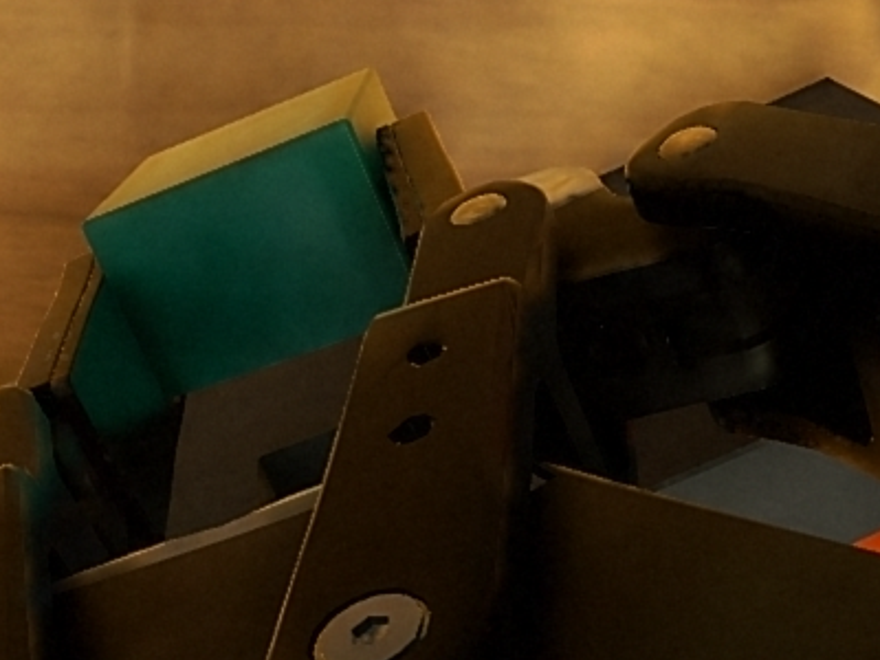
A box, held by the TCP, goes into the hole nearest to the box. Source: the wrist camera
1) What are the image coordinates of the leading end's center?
[310, 311]
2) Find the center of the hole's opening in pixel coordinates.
[380, 466]
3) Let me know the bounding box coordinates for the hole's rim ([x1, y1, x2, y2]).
[249, 367, 527, 576]
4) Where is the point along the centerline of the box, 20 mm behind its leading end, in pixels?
[245, 167]
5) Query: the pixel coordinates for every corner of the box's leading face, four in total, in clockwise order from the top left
[216, 310], [444, 226], [429, 311], [159, 404]
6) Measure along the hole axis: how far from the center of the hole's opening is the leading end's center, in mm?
24.2 mm
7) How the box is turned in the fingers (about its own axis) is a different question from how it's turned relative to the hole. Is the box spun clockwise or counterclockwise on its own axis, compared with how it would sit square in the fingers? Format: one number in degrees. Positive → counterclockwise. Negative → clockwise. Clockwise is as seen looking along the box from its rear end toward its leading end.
-8
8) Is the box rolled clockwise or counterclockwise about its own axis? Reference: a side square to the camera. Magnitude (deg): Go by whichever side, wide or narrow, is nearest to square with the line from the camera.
clockwise, 17°
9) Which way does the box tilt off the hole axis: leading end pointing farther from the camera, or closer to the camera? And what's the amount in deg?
closer, 3°
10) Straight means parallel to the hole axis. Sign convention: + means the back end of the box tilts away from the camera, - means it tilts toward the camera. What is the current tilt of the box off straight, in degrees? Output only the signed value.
+3
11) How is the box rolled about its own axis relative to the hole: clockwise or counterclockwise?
clockwise
